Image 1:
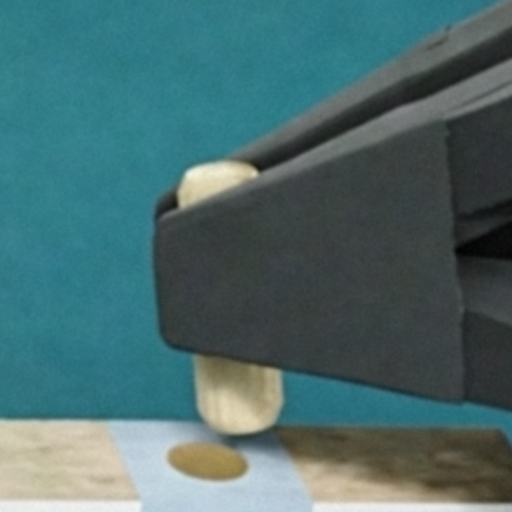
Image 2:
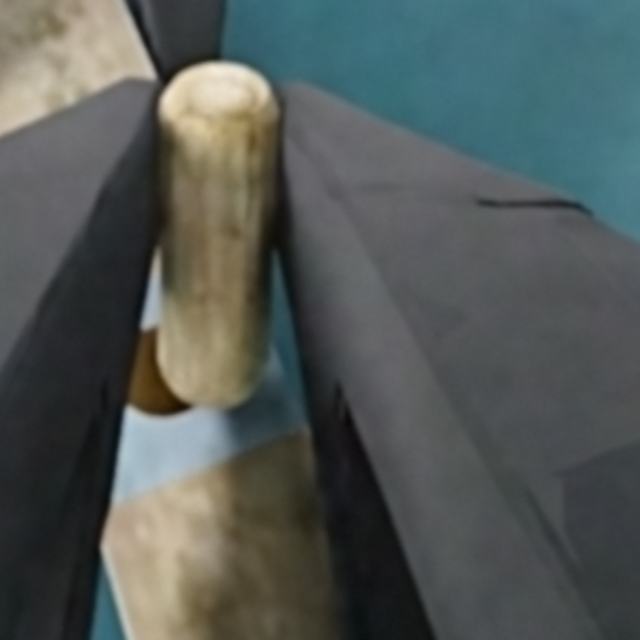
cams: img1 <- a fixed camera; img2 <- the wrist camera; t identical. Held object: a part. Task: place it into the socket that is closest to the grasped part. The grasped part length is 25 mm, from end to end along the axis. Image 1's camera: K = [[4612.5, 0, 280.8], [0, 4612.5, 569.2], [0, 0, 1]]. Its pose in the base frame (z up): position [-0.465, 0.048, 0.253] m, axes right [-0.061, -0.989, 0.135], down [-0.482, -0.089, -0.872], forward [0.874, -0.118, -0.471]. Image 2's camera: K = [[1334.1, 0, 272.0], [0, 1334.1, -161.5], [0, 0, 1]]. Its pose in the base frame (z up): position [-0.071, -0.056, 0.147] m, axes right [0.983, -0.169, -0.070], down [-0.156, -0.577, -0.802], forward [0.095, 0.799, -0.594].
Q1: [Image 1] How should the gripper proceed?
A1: Swing the part's top 13° right and 6° towards the camera, pivoting on its leading end. Move the part 2.7 mm left and 3.9 mm towards the camera. Then push it straight in.

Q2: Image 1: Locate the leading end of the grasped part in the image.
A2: (241, 421)

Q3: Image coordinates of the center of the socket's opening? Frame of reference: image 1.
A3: (207, 462)

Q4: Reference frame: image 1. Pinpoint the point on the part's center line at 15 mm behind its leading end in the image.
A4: (228, 272)

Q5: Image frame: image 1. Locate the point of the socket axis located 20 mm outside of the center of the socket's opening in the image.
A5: (234, 272)

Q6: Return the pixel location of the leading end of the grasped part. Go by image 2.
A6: (214, 375)

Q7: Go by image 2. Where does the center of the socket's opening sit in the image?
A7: (167, 368)

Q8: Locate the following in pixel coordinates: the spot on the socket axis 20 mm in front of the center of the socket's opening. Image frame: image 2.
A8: (132, 201)

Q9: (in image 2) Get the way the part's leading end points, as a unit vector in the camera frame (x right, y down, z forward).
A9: [-0.03, 0.92, 0.40]

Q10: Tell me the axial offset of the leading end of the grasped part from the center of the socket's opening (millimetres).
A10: 2.9

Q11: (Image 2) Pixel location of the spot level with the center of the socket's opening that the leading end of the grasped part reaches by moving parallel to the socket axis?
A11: (218, 397)

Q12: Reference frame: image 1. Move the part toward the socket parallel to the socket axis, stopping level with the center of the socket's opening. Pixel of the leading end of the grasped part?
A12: (238, 448)

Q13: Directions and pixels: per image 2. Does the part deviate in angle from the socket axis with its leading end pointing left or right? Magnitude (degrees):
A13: 8° left

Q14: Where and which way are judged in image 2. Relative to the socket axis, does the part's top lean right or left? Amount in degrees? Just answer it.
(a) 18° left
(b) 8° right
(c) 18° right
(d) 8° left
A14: b

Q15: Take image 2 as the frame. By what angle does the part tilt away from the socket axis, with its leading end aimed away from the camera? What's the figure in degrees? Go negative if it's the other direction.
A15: -12

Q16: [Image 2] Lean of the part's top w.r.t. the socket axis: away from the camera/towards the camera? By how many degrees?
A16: 12° away
